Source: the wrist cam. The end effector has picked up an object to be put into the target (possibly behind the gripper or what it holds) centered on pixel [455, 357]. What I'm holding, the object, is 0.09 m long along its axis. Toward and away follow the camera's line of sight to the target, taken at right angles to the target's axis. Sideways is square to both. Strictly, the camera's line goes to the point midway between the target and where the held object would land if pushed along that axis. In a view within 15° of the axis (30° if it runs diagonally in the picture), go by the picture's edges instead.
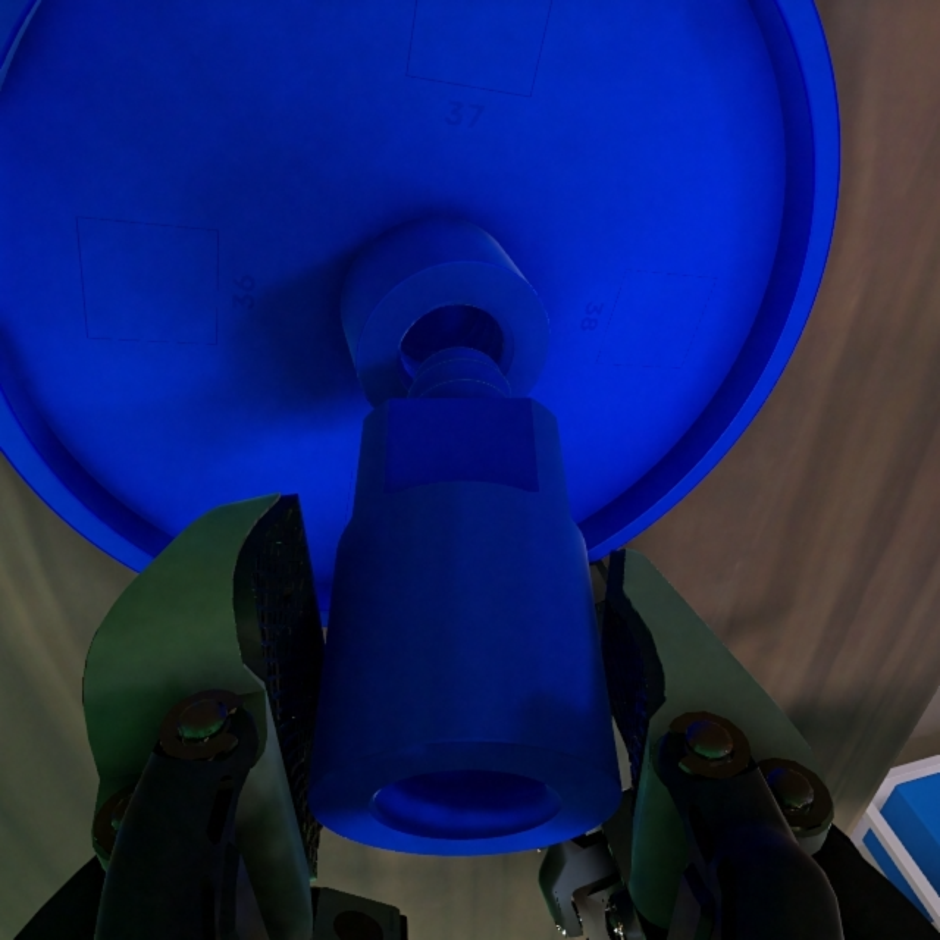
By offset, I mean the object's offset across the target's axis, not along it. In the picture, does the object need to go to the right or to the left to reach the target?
It needs to go to the right.
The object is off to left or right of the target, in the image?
Left
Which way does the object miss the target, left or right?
left
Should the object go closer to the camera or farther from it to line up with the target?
Closer
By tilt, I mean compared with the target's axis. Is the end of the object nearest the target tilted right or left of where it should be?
right
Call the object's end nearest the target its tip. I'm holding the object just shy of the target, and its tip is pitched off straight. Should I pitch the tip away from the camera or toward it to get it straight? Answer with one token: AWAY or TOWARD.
AWAY
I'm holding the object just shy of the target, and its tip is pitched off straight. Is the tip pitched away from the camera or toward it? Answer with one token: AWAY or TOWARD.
TOWARD
